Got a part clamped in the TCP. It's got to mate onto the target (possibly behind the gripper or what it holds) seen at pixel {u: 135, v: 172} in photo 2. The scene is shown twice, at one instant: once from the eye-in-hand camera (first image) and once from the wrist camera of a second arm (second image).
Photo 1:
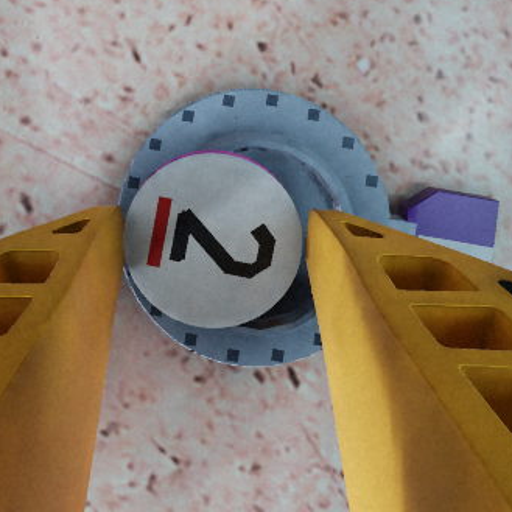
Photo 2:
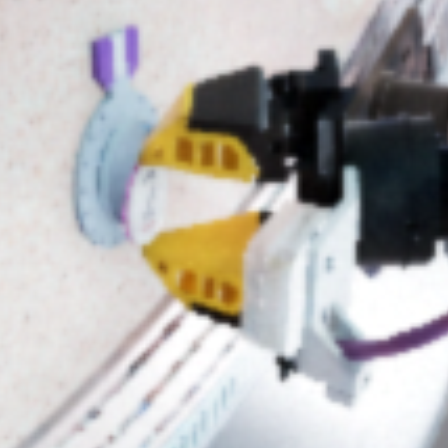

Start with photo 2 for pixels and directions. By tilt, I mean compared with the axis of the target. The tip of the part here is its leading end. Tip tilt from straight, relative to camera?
5° toward the camera.
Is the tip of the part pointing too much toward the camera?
Yes
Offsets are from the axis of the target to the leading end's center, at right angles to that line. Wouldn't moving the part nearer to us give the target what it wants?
Yes
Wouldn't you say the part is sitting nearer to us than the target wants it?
No
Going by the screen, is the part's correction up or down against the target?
The correction is up on the screen.
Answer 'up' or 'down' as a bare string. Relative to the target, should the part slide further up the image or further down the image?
up
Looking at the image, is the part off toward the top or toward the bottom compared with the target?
It's off toward the bottom of the image.
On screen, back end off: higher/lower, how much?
Higher, 3°
